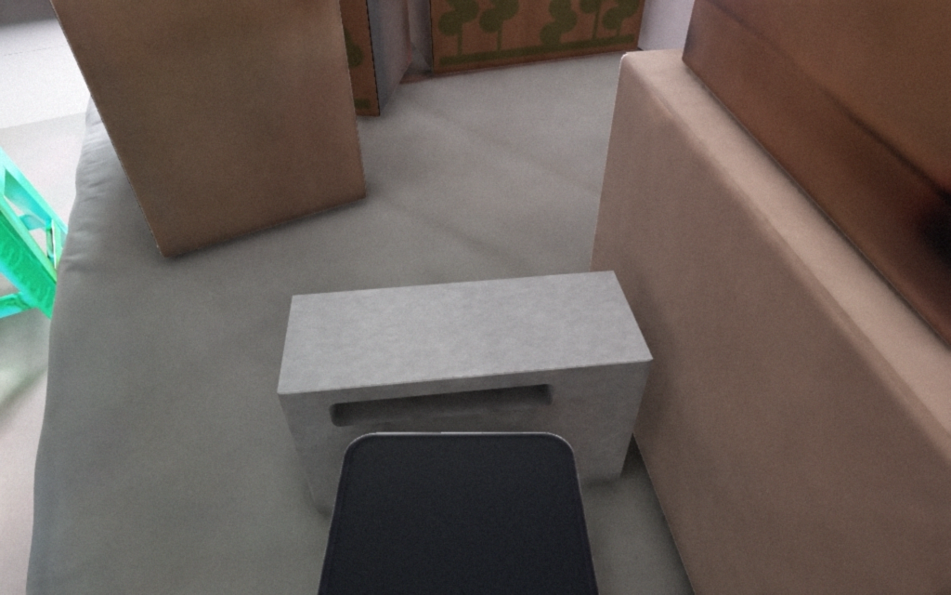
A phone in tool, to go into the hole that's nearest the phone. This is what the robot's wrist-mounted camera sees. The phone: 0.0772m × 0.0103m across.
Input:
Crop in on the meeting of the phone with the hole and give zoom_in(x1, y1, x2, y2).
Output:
zoom_in(170, 85, 680, 595)
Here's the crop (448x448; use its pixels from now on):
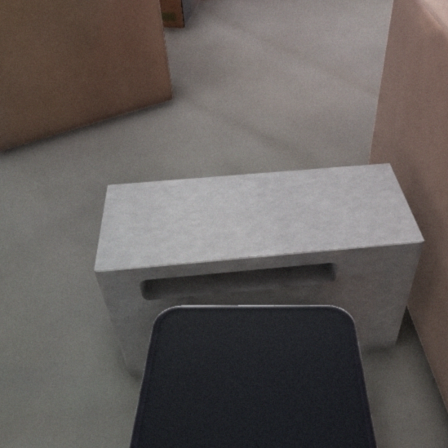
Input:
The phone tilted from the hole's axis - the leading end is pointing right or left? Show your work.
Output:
Leading end at (254, 311)
30 mm back along its center line: (254, 378)
If it were straight, that would be at (262, 381)
The difference has a component of 8.3 px left
At about 2.84 px/mm, that's 8.3 / 2.84 = 2.9 mm
Its tail end leans asin(2.9 / 30) = 6° that way, so its leading end points right
Answer: Right
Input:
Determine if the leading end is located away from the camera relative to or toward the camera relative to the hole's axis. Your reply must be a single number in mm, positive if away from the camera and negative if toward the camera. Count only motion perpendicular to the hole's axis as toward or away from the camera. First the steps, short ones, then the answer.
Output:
Leading end at (254, 311), hole at (240, 281)
Gap along the axis ≈ 12.3 mm
Pushed straight in, it lands at (251, 286)
Its miss has a component of 6.4 px away from the camera
Scale that way ≈ 1.52 px/mm
Offset = 6.4 / 1.52 = 4.2 mm
Answer: 4.2
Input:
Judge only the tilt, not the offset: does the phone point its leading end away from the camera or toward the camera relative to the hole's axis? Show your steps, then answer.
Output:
If it were straight, the phone would be seen about 55° from end-on
It's seen about 50° from end-on
Its tail end leans 55 - 50 = 5° toward the camera, so its leading end points away from the camera
Answer: Away
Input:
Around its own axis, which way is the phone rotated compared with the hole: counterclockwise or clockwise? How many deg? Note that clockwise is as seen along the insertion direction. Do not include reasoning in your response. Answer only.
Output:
1° clockwise
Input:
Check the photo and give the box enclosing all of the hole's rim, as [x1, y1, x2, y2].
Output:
[138, 261, 338, 300]
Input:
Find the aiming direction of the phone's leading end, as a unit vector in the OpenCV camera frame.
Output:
[-0.02, -0.61, 0.80]
